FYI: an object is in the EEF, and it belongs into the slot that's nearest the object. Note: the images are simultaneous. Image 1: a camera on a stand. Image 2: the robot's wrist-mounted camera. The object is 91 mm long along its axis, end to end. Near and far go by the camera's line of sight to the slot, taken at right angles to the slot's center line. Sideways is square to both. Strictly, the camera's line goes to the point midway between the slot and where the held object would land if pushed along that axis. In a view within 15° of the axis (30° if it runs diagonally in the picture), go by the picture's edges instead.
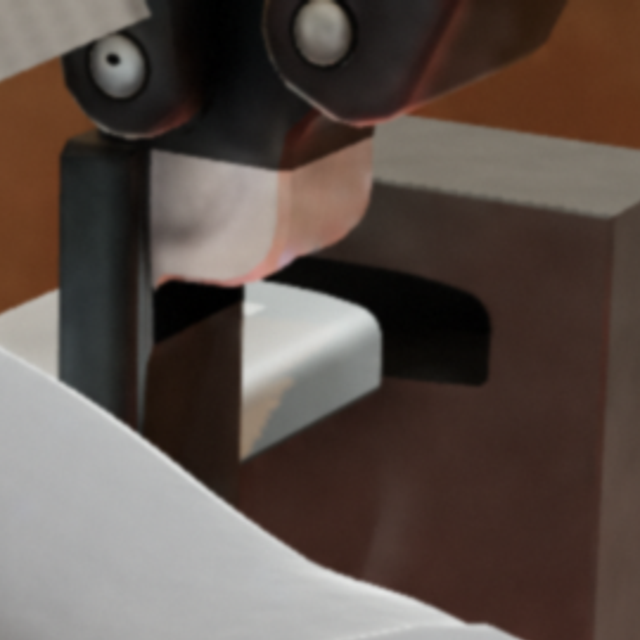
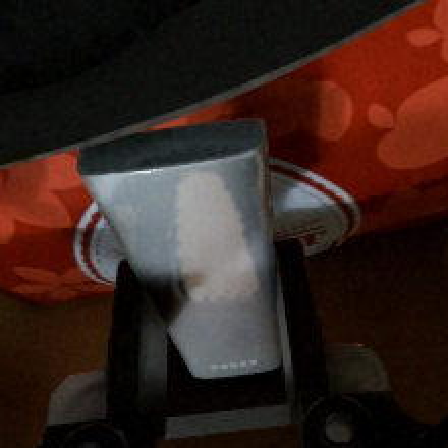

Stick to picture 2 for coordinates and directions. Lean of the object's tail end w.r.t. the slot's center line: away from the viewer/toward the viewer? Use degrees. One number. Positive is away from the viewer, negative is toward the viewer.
-1
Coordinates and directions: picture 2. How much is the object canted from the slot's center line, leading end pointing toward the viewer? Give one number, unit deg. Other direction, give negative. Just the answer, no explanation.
-1
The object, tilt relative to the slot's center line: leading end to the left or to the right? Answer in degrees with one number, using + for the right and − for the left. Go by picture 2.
-1
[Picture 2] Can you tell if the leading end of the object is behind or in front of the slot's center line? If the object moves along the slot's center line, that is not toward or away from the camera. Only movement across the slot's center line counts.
in front
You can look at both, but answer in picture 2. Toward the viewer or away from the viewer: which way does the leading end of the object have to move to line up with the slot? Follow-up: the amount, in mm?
away, 2.2 mm
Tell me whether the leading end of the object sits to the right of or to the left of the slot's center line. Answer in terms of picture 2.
right
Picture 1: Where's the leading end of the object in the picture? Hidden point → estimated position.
[238, 325]
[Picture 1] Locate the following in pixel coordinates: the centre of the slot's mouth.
[340, 315]
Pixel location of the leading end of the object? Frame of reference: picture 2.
[236, 362]
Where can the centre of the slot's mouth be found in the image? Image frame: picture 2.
[223, 373]
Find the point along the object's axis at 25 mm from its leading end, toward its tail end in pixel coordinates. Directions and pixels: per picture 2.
[226, 329]
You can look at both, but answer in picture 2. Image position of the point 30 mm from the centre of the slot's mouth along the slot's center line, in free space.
[208, 336]
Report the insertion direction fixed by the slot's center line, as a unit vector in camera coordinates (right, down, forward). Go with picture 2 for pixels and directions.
[0.11, 0.53, 0.84]
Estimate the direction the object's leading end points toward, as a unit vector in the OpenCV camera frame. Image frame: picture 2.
[0.10, 0.53, 0.84]
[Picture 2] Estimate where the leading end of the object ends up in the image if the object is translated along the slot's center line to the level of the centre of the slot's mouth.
[239, 373]
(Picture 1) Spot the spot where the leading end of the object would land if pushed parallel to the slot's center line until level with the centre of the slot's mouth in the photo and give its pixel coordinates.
[286, 299]
